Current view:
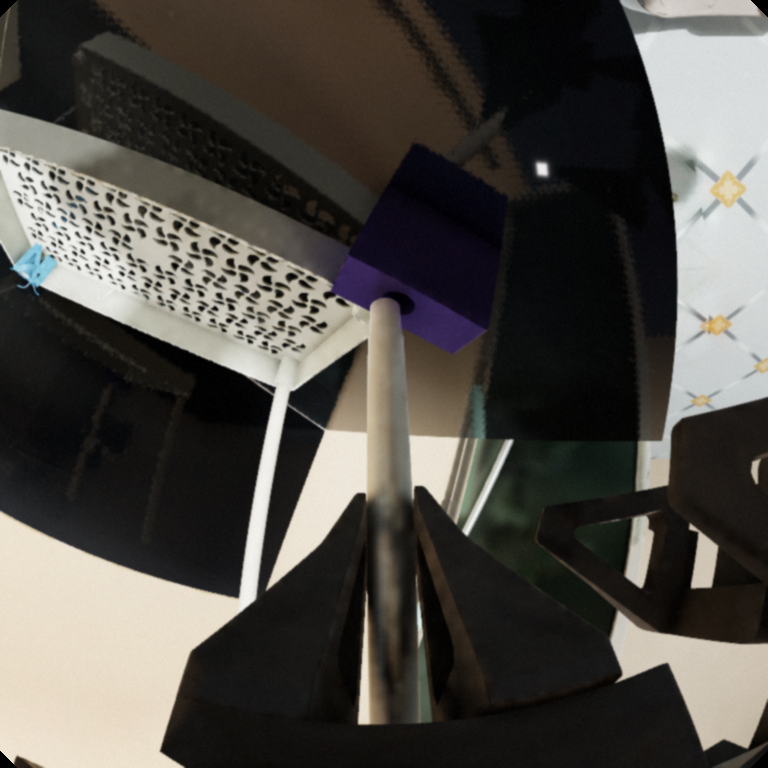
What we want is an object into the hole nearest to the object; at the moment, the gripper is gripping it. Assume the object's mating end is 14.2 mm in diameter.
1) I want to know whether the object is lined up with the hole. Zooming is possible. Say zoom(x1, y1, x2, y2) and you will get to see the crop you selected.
zoom(290, 250, 460, 420)
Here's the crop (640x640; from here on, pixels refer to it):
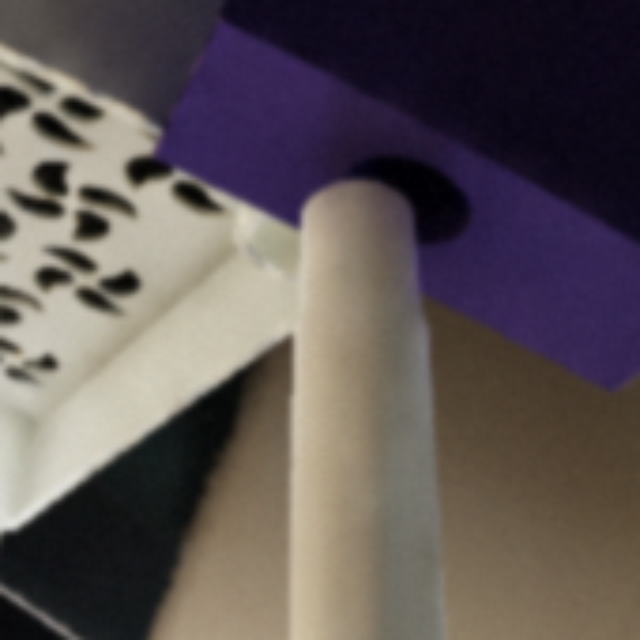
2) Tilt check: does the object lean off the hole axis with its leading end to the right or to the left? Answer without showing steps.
Left
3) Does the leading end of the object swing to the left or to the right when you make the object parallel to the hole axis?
Right
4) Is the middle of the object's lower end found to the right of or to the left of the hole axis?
Left
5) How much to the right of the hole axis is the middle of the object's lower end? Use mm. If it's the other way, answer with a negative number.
-4.8
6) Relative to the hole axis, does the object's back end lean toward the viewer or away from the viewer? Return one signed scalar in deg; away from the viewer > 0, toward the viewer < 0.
-9
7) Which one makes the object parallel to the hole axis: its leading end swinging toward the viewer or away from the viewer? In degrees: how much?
9° toward
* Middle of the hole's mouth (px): [406, 201]
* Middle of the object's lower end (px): [357, 213]
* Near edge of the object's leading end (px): [369, 174]
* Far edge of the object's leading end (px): [346, 250]
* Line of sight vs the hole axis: 52°
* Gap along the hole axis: 4.9 mm
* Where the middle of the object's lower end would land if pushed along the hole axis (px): [370, 182]
